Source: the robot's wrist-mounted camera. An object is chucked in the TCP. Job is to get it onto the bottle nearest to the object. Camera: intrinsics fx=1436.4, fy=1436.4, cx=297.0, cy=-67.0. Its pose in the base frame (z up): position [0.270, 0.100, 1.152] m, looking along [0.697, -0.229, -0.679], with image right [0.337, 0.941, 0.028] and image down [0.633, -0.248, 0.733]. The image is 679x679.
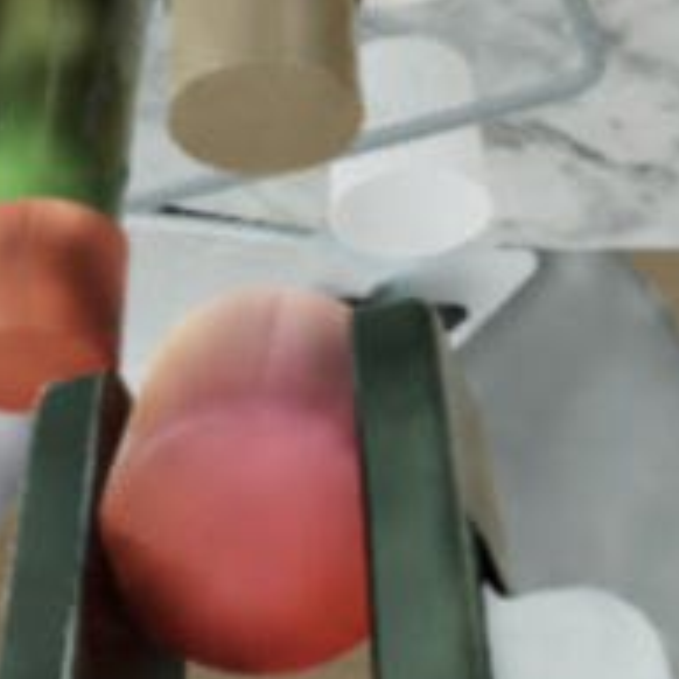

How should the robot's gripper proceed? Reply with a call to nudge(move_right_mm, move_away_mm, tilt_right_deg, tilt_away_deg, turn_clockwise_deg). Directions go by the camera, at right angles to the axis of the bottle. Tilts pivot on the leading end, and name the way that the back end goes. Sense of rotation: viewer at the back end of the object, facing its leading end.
nudge(-0.7, 0.3, 5, 32, 0)
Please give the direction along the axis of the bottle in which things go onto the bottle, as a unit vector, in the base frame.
[0.00, 0.00, -1.00]
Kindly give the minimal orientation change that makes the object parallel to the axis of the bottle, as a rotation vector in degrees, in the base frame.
[6, 32, 0]
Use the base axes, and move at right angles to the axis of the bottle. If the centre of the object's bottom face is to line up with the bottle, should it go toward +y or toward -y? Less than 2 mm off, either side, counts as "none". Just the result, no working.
none
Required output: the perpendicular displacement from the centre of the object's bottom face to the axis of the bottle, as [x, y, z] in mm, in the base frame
[0.0, -0.7, 0.0]
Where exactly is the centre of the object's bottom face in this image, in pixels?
(276, 408)
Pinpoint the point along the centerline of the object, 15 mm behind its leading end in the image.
(263, 515)
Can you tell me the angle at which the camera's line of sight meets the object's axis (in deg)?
34 degrees
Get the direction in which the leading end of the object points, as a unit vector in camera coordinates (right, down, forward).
[0.06, -0.26, 0.96]
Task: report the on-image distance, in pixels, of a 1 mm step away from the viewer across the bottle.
5.5
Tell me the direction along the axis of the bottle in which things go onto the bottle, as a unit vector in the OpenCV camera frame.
[-0.03, -0.73, 0.68]
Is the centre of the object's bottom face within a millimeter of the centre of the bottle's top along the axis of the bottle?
No
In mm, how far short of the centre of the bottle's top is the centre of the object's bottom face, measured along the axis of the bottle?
31.8 mm
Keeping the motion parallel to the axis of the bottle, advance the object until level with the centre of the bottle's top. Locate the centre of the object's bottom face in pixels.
(271, 120)
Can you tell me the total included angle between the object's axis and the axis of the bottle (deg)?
32 degrees
